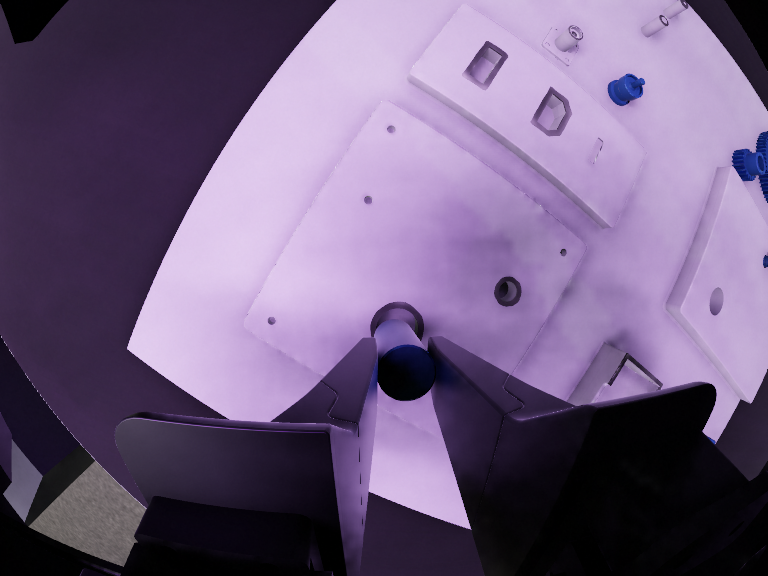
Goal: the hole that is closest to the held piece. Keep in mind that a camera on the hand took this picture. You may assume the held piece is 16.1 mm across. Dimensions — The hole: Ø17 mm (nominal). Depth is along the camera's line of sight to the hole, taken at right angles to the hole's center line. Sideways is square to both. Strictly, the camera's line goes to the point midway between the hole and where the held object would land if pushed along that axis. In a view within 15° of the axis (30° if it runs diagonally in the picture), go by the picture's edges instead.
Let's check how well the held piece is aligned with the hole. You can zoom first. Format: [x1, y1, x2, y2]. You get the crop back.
[330, 290, 460, 420]
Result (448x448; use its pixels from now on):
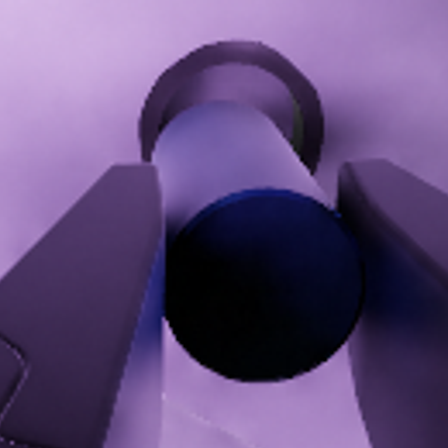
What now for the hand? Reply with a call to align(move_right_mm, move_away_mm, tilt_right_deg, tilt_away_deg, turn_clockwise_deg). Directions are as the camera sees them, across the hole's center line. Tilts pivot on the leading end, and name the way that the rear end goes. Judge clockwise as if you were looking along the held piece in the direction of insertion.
align(2.7, -2.4, 0, 5, 0)
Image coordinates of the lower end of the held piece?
(220,168)
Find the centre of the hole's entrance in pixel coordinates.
(232,135)
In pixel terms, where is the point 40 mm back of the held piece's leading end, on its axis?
(254,258)
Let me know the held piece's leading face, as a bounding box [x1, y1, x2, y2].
[151, 99, 289, 235]
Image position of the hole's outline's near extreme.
(204,68)
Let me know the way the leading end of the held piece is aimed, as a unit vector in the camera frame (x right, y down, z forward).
[-0.05, -0.05, 1.00]
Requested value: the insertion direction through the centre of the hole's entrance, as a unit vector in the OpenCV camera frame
[-0.08, -0.13, 0.99]
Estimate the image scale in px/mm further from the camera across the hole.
8.3
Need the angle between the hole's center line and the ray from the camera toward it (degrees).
15°
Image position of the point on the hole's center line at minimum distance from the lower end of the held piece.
(234,140)
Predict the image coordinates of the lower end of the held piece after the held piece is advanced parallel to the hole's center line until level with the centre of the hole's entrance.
(218,162)
